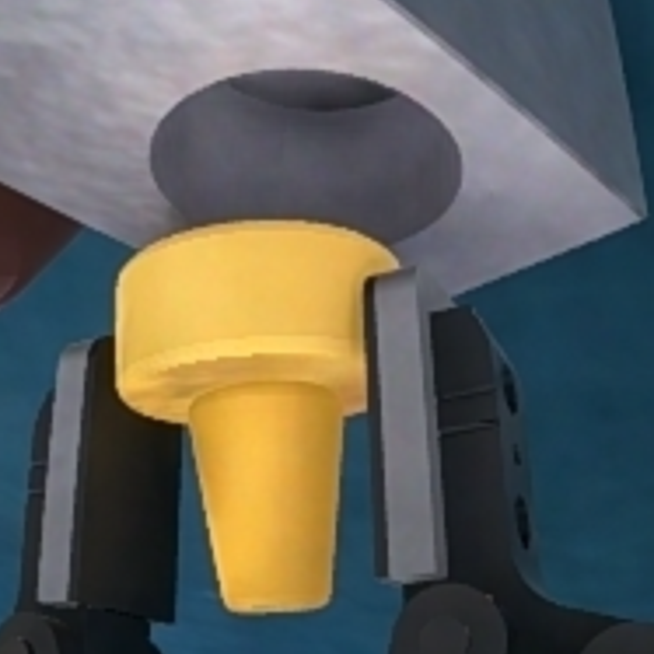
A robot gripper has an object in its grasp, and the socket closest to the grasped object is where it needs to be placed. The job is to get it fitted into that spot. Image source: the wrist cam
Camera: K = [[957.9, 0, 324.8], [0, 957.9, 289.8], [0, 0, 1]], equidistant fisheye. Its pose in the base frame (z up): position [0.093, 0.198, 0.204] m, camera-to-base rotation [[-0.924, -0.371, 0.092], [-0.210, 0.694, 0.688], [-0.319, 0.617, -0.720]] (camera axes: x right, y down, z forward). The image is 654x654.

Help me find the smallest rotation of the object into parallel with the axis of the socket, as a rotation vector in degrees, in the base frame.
[7, 8, 0]
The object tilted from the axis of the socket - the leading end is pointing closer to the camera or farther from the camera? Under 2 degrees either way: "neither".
closer
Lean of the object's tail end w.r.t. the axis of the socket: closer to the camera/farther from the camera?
farther
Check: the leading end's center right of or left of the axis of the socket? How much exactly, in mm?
left, 4.9 mm
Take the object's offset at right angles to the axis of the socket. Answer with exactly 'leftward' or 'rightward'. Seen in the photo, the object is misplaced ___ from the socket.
leftward
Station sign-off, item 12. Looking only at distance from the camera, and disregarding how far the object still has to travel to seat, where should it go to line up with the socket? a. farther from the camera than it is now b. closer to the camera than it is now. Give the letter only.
b
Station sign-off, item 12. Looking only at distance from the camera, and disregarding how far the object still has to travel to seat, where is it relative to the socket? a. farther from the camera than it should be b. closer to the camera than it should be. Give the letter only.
a
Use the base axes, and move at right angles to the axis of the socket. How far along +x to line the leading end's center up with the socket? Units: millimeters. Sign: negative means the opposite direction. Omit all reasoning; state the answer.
-4.4
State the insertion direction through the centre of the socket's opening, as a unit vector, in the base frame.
[0.33, -0.28, -0.90]
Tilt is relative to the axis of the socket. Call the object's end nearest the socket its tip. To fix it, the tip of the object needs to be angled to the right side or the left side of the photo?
It needs to be angled to the right side.
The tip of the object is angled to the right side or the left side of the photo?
It is angled to the left side.
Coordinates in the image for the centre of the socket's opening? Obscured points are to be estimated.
(305, 174)
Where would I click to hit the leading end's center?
(258, 276)
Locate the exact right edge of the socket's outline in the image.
(460, 188)
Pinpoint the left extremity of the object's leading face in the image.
(118, 281)
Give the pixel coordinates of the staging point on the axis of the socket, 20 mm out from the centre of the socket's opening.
(295, 315)
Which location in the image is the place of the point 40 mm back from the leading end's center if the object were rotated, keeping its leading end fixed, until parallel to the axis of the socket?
(234, 564)
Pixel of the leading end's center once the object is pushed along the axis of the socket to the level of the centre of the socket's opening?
(262, 238)
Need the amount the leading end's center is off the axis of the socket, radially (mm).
17.0 mm
